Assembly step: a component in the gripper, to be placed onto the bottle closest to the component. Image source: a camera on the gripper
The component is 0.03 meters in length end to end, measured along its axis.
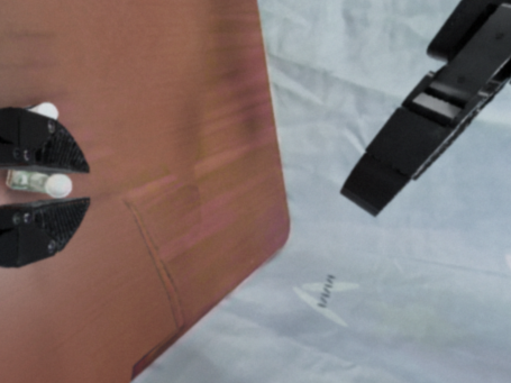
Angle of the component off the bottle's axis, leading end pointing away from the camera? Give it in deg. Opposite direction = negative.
15
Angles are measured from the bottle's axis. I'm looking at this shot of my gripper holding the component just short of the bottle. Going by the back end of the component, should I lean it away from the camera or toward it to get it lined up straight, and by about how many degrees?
Away from the camera, 15°
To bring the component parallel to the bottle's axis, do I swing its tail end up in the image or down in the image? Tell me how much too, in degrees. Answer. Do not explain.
1 degree down
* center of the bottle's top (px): (45, 182)
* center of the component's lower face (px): (56, 185)
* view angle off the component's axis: 2 degrees
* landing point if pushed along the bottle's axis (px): (45, 182)
